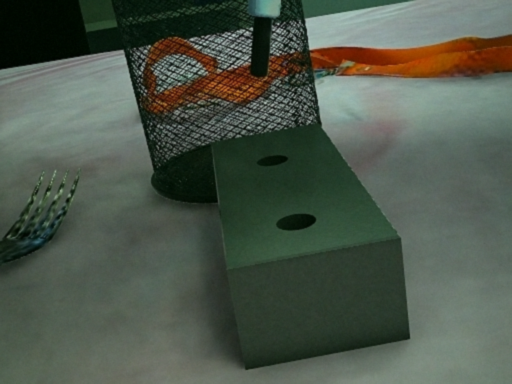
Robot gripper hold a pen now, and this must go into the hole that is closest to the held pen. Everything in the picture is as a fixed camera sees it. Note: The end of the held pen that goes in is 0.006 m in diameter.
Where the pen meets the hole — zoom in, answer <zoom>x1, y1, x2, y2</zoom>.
<zoom>90, 0, 370, 280</zoom>
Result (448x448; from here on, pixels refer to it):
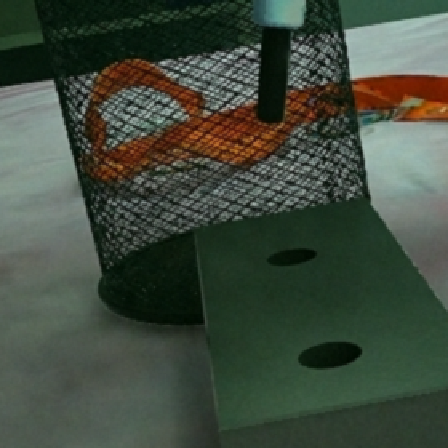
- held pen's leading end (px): [269, 122]
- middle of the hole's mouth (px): [291, 257]
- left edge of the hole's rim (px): [266, 260]
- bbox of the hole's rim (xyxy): [266, 248, 317, 265]
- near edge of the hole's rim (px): [293, 265]
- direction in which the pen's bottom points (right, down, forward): [-0.08, 0.95, 0.31]
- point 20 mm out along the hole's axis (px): [277, 166]
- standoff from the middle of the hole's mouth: 29.8 mm
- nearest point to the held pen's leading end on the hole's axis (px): [270, 120]
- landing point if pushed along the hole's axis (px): [291, 260]
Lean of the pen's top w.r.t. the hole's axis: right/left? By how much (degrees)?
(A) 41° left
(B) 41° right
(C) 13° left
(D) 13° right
D
